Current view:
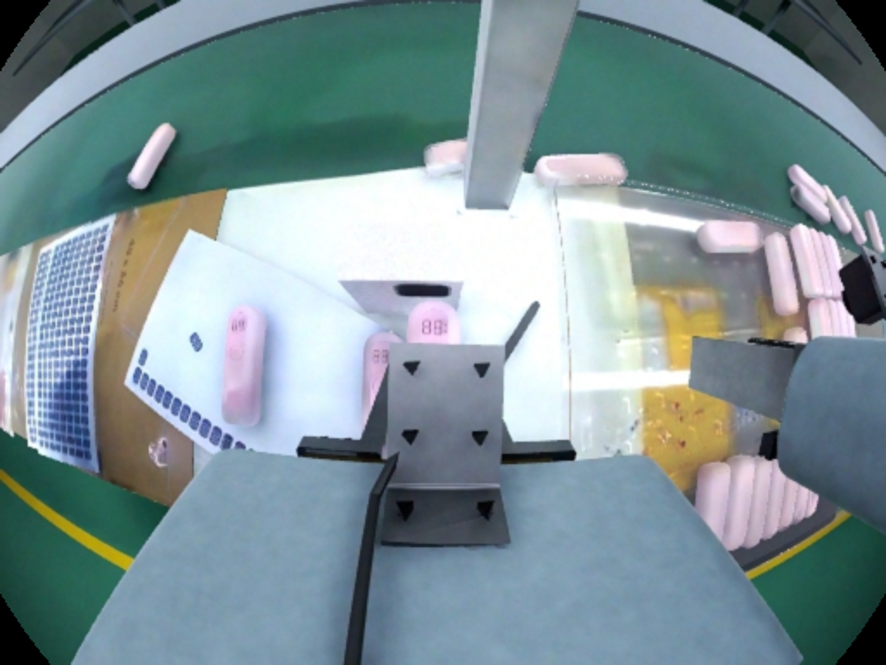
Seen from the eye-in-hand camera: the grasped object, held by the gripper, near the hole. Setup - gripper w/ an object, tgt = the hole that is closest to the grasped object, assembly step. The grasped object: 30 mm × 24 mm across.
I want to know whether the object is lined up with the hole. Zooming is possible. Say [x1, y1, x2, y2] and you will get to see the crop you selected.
[330, 210, 510, 390]
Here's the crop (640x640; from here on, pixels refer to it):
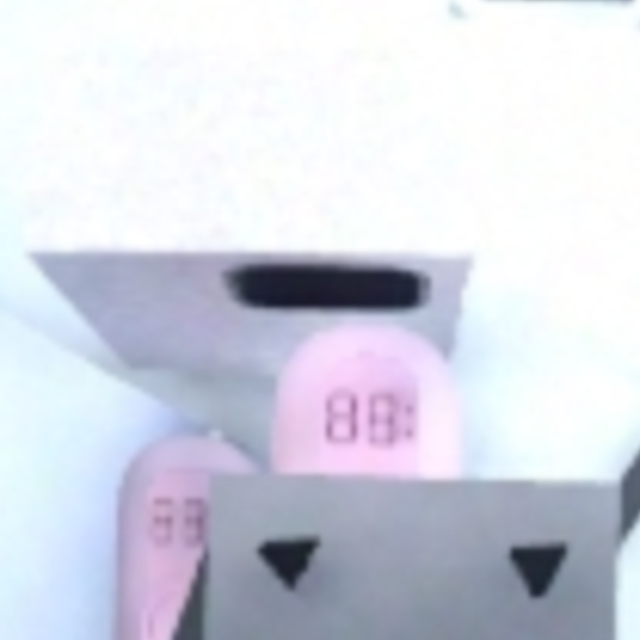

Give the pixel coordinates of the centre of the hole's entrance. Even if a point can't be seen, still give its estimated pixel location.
(328, 289)

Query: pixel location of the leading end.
(367, 338)

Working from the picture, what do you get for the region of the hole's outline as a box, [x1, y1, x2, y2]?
[233, 267, 419, 310]

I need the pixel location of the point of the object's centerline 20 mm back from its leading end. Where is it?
(364, 451)

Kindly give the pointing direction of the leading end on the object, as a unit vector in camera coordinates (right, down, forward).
[0.02, -0.95, 0.30]

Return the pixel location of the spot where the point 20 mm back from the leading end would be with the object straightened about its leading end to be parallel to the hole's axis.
(364, 454)

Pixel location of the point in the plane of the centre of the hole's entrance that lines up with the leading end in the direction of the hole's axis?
(369, 294)

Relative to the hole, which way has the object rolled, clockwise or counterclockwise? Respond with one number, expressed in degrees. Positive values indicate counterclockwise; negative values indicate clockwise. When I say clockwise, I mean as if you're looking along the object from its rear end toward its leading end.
-5

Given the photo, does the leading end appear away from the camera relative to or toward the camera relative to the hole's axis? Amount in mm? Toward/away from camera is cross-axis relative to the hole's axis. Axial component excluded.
Can't tell exactly from this view: probably between 8 mm toward and 8 mm away. A closer look or another angle would help.

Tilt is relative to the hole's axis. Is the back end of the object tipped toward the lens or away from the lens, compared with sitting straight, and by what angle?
Toward the lens, 8°

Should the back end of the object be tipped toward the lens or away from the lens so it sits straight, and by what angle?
Away from the lens, 8°
